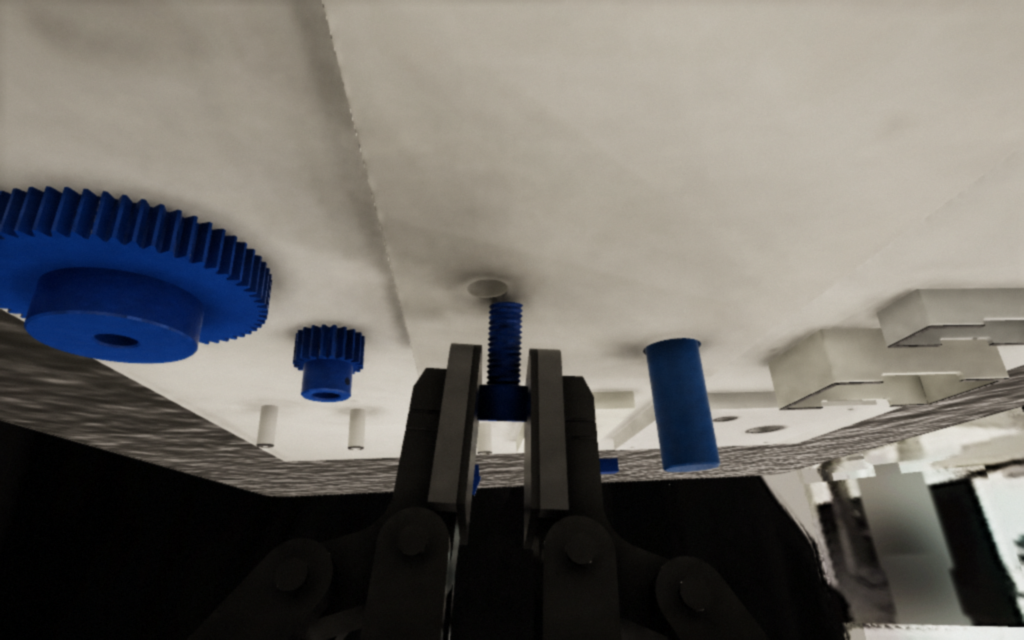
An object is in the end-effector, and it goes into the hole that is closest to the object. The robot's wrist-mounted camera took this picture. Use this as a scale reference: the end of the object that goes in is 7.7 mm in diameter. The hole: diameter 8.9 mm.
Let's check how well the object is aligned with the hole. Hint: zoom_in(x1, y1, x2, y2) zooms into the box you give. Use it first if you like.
zoom_in(410, 230, 620, 440)
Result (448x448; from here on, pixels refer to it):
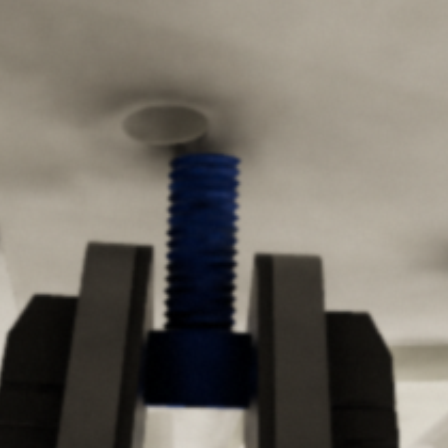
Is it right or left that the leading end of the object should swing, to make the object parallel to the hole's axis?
left
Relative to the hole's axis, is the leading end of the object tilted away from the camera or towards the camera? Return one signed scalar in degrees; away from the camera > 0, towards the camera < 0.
-13
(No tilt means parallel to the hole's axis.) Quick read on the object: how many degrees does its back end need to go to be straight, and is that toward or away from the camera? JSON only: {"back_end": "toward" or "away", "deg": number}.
{"back_end": "toward", "deg": 13}
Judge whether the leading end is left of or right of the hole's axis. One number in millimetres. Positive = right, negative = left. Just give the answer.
4.1
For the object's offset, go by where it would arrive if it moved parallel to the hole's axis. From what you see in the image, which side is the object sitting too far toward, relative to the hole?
The right
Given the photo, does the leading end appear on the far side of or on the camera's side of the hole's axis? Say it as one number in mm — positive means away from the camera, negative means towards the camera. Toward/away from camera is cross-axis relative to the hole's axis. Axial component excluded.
4.1
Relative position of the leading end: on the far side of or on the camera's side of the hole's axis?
far side
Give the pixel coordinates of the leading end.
(204, 159)
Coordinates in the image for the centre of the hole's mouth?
(165, 127)
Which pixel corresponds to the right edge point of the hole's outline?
(207, 125)
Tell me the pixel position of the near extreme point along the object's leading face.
(204, 152)
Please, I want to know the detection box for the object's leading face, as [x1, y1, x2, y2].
[168, 152, 241, 166]
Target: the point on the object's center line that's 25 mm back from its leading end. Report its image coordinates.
(197, 392)
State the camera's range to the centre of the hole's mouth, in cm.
12.8 cm
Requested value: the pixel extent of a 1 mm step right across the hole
9.4
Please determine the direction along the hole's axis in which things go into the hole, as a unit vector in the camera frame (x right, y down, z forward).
[-0.05, -0.92, 0.39]
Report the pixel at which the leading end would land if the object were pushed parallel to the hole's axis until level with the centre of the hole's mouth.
(204, 141)
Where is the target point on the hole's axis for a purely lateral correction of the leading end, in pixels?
(165, 145)
